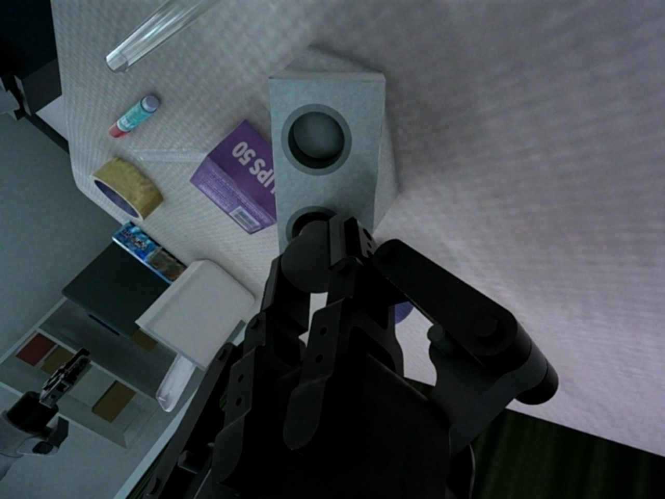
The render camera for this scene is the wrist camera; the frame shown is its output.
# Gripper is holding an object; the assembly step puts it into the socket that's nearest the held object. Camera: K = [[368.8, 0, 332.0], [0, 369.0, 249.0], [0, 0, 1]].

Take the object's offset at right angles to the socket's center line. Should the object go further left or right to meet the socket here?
left
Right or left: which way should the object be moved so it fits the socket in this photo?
left
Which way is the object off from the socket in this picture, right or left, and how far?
Right, 2.4 mm
